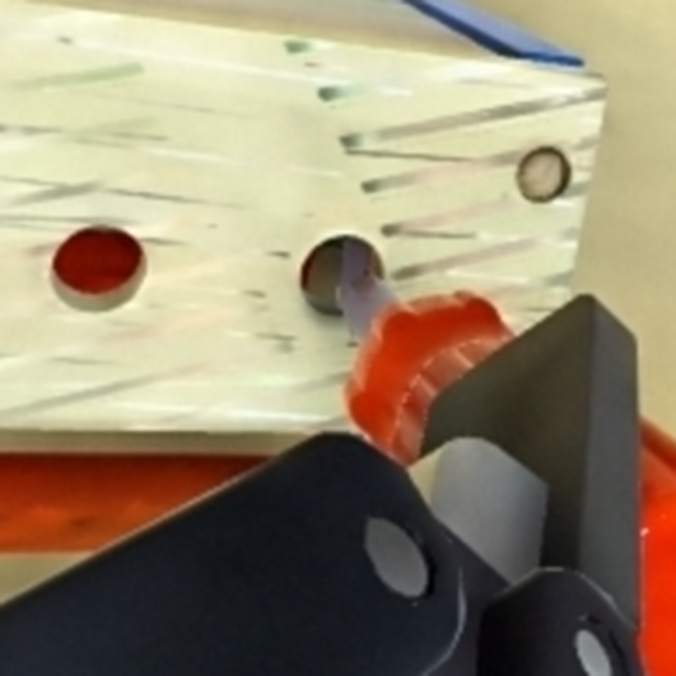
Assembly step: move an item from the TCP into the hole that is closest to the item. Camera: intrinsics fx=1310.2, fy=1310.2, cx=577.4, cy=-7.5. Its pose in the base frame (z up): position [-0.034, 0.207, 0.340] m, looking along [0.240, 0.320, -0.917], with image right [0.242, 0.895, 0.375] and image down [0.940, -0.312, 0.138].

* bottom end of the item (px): (351, 291)
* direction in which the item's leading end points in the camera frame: [-0.37, -0.01, 0.93]
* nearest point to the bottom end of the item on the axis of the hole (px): (343, 278)
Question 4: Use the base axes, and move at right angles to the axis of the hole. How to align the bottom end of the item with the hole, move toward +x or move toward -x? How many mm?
2.7 mm -x
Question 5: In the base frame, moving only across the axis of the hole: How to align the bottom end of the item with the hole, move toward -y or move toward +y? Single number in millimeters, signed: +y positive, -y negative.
-0.6
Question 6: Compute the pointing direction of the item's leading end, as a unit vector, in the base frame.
[0.13, -0.03, -0.99]
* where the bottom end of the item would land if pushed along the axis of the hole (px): (349, 288)
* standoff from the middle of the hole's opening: 1.4 mm
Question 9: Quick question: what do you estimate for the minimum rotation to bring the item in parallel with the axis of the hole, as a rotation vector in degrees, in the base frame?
[2, 7, 0]
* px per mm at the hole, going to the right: 5.7
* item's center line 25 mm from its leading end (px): (384, 325)
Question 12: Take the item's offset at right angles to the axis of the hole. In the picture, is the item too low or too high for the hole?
It's too low in the picture.
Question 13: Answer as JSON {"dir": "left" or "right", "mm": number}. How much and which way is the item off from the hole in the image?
{"dir": "right", "mm": 1.3}
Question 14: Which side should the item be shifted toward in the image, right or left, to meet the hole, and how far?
Left, 1.3 mm
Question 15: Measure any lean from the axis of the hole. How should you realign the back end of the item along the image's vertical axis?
Tilt it down
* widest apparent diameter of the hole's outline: 86 px
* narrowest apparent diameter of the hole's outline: 76 px
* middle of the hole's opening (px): (342, 276)
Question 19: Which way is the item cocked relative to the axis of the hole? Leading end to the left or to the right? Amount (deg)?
0.3° right
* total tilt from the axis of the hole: 7.6°
